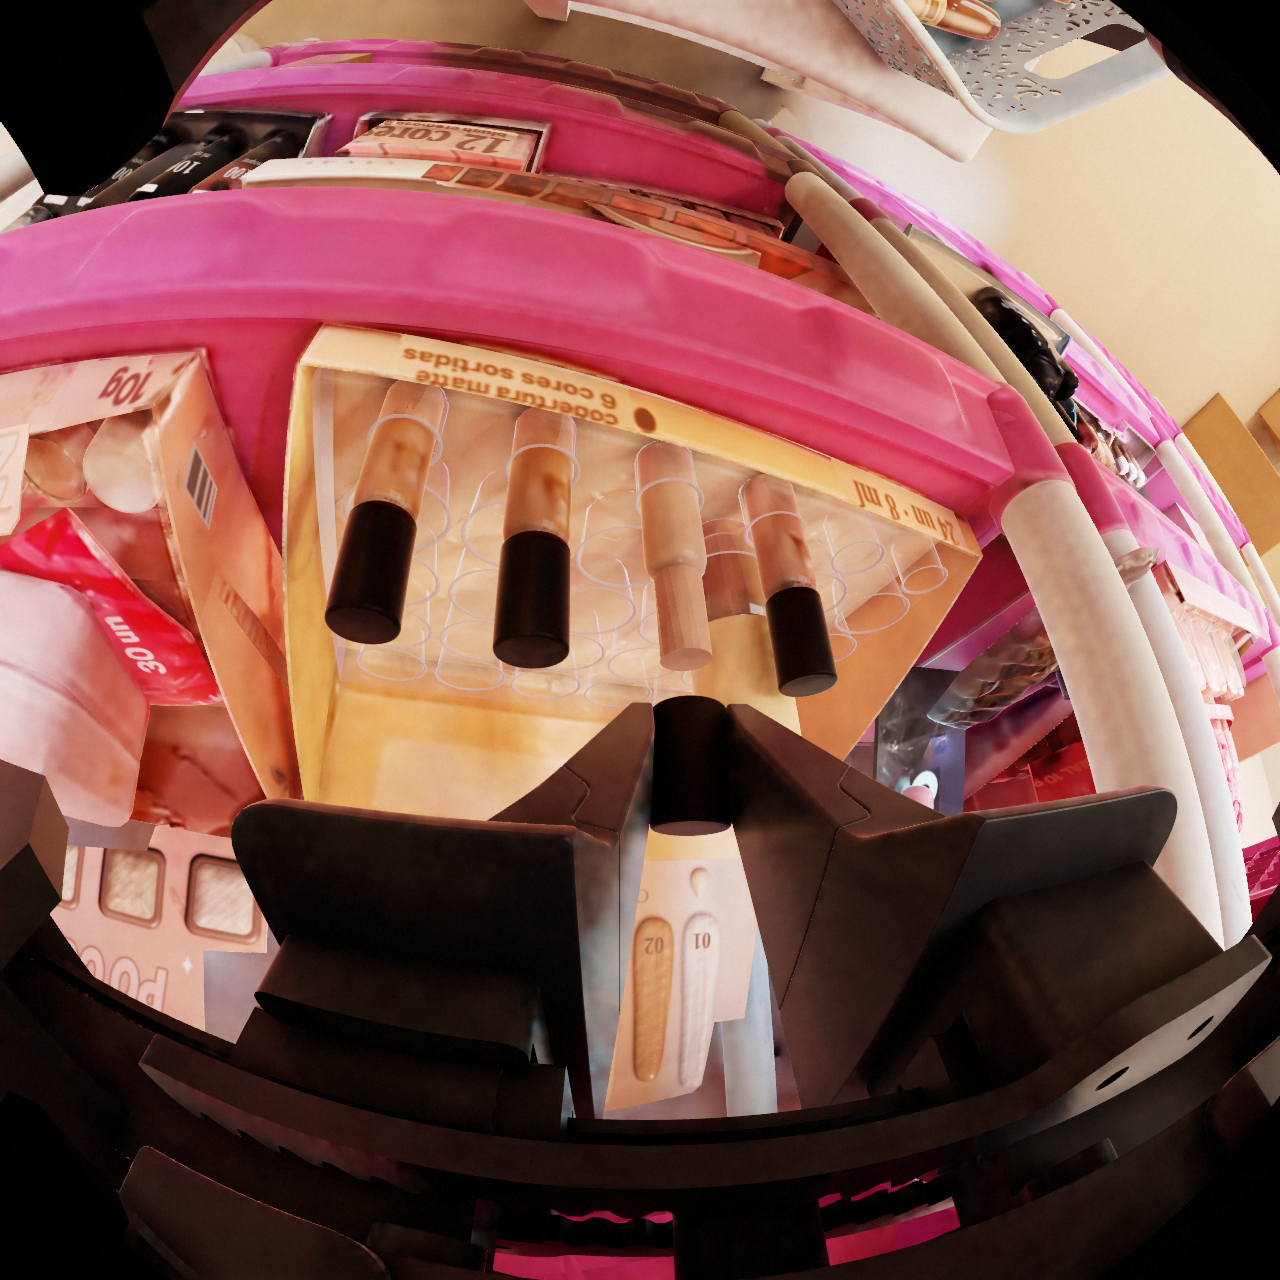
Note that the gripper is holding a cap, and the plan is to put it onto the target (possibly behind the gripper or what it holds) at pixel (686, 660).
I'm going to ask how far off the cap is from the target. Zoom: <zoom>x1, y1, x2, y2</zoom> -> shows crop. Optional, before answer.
<zoom>530, 560, 850, 880</zoom>
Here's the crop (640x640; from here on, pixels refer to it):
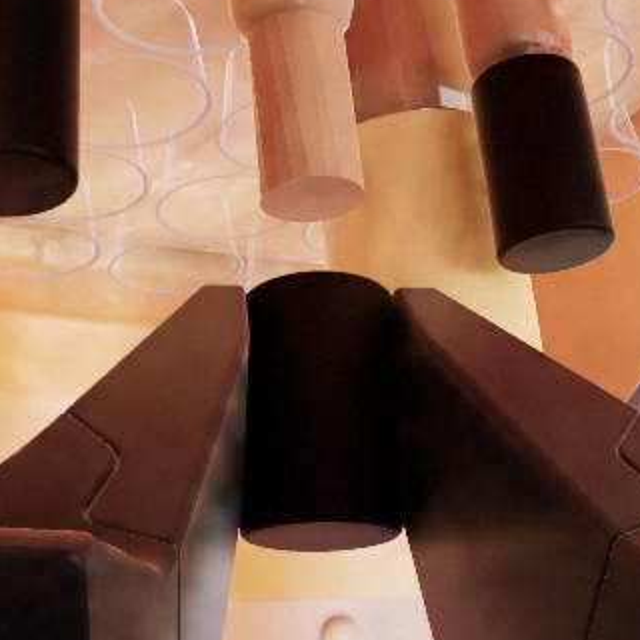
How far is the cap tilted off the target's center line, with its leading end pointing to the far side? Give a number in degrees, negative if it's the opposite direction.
3
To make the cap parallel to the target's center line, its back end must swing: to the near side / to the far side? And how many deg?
far side, 3°
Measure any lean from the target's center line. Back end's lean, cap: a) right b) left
b
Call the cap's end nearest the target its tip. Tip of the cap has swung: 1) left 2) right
2
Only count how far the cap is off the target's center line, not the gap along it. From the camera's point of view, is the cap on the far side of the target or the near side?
The near side
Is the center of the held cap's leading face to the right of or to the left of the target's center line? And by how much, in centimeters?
left, 0.1 cm
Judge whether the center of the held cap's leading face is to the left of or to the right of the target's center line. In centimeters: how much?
left, 0.1 cm
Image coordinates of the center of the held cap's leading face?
(317, 299)
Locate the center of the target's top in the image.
(312, 200)
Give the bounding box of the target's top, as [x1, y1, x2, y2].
[259, 175, 364, 222]
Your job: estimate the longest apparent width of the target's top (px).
105 px
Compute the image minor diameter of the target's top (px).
45 px
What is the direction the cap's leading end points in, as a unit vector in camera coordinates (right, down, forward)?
[0.01, -0.86, 0.51]
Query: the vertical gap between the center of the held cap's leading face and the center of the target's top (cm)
1.2 cm
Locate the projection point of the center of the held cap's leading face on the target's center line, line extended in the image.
(323, 309)
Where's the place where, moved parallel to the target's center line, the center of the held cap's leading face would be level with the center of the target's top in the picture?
(306, 187)
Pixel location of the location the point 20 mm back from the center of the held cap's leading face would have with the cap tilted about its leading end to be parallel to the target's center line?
(336, 501)
